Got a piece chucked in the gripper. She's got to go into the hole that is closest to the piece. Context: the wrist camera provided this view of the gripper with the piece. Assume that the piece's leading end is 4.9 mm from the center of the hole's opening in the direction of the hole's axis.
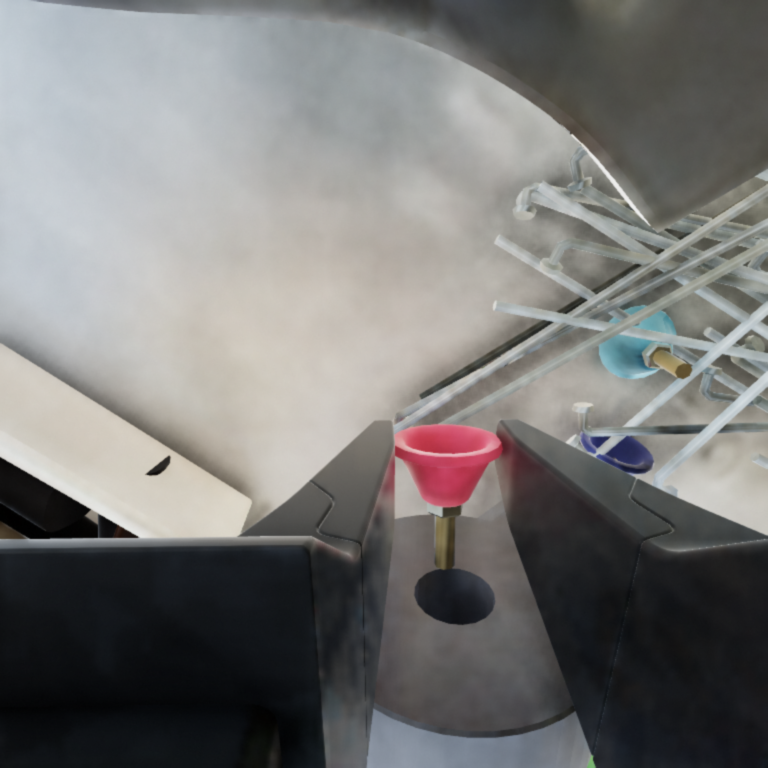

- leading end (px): (444, 564)
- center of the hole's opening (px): (454, 594)
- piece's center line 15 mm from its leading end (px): (445, 499)
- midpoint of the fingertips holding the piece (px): (434, 443)
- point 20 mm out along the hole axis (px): (460, 512)
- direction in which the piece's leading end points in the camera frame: [0.01, 0.98, 0.20]
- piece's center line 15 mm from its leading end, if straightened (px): (448, 503)
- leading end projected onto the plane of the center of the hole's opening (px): (443, 583)

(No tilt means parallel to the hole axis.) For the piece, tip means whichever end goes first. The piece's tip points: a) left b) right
b

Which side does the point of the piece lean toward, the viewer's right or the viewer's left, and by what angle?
The viewer's right, 3°

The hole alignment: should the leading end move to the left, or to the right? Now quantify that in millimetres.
right, 3 mm

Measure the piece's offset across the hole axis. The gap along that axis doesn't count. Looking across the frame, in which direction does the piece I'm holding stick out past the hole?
To the left.

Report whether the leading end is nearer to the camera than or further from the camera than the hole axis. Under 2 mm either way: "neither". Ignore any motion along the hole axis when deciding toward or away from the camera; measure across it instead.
further

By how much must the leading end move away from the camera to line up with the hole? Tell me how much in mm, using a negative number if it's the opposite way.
-3

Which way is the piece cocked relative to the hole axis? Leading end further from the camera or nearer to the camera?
nearer

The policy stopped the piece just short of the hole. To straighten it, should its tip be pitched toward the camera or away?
Its tip should be pitched away from the camera.
